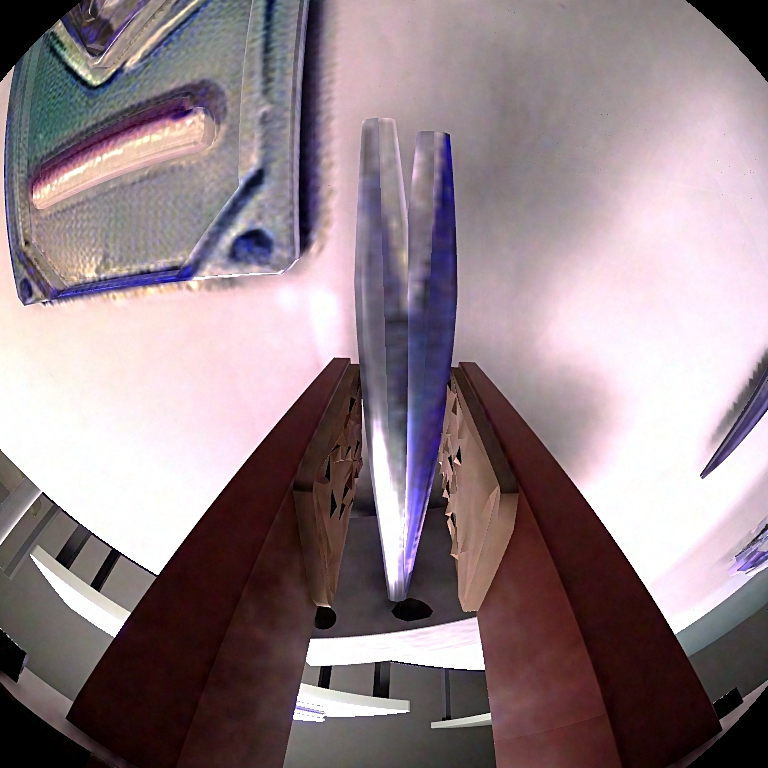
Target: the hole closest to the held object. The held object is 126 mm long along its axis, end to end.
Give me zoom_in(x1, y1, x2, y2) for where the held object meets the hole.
zoom_in(350, 520, 490, 660)
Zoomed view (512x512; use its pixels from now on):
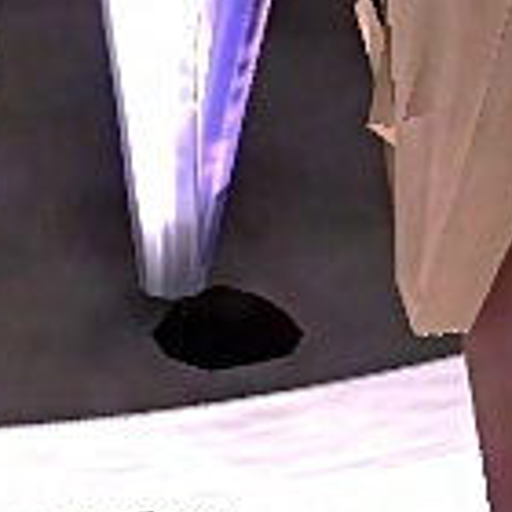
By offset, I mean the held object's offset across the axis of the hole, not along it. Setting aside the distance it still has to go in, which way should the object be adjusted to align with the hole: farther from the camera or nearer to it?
Nearer
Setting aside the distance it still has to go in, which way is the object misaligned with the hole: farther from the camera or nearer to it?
Farther
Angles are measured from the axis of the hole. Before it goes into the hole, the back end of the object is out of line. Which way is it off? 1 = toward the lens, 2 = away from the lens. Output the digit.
2
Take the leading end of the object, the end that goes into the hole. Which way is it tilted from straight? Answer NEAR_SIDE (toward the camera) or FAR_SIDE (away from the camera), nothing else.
NEAR_SIDE
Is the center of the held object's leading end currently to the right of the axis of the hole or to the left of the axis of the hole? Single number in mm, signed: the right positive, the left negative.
-5.0
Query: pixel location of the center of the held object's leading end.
[172, 285]
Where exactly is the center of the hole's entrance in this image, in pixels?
[225, 326]
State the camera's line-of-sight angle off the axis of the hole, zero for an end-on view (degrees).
23
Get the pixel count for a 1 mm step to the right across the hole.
11.2
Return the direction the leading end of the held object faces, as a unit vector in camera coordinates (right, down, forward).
[0.01, 0.91, 0.41]
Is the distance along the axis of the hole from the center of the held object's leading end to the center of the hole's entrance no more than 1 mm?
Yes
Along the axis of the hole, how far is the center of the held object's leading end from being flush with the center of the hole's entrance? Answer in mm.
0.1 mm
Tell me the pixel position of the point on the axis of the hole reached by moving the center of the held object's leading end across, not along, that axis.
[225, 325]
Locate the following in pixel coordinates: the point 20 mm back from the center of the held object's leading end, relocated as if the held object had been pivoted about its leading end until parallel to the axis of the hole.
[177, 182]
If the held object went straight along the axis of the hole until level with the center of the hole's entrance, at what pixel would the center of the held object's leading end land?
[172, 286]
